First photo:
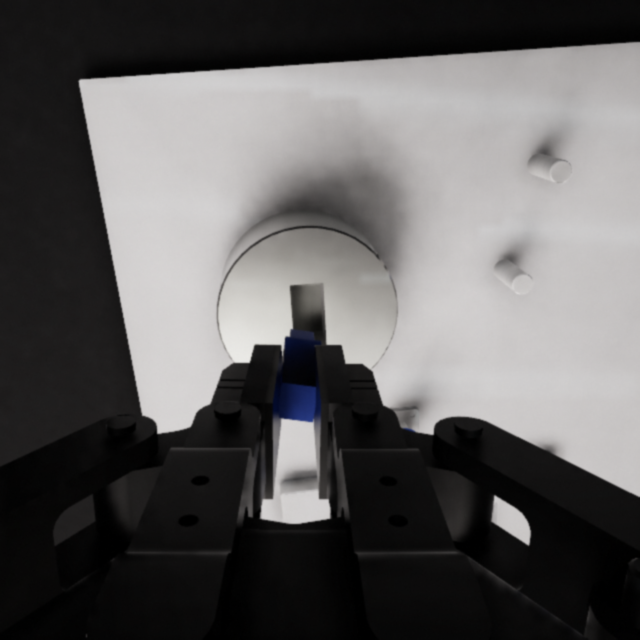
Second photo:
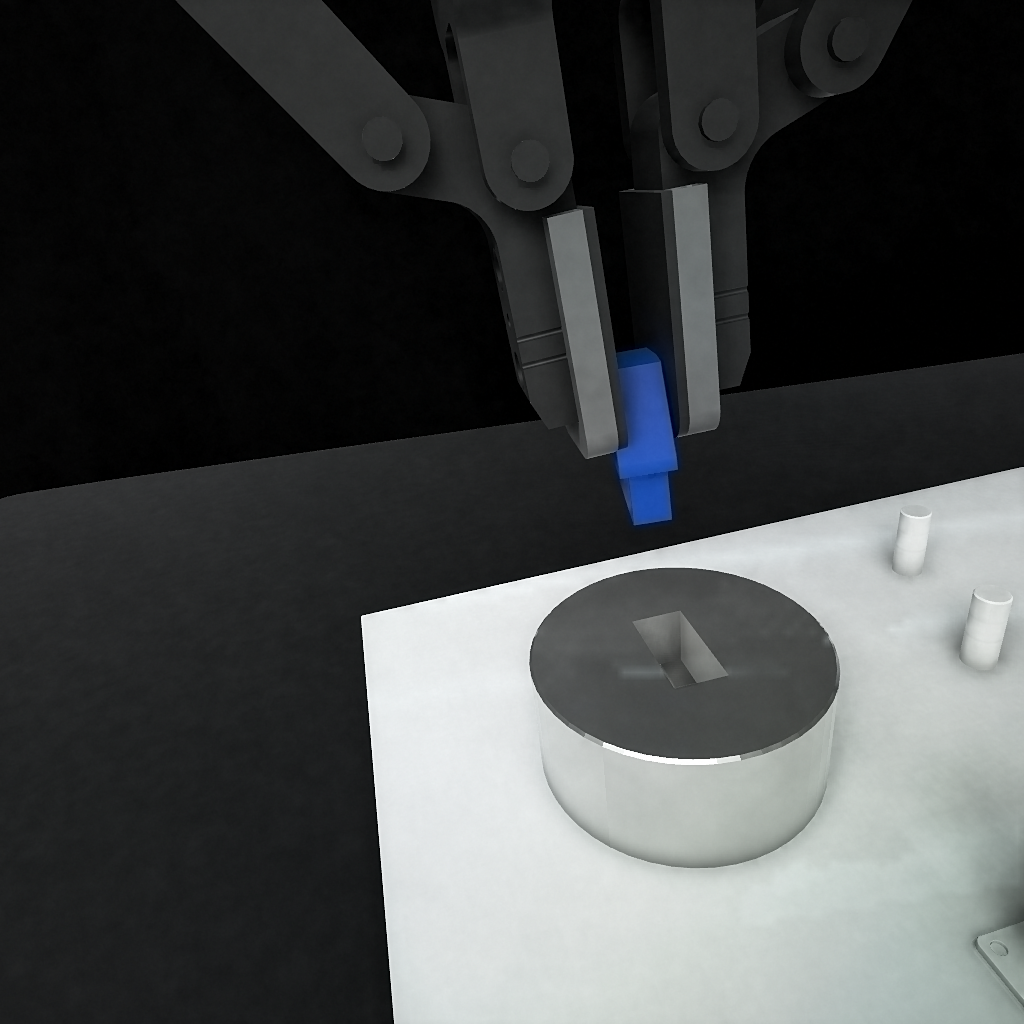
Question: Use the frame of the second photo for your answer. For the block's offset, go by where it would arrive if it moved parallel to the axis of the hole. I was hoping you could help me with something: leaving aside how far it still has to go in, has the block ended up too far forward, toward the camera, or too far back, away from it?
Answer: forward
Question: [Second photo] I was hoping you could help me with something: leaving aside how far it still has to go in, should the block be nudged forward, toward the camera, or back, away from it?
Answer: back
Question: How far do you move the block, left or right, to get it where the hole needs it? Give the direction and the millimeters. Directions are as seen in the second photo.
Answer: 6 mm right
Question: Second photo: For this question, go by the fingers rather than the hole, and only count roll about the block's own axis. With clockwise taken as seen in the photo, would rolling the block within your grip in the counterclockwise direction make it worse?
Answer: No
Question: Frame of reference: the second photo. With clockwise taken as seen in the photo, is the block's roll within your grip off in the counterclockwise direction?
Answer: No
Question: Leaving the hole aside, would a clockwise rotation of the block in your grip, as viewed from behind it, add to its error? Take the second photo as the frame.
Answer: Yes
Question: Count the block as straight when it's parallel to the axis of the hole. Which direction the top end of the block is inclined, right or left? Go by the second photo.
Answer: It is inclined to the left.
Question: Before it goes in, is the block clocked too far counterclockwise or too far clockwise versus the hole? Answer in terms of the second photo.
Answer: clockwise
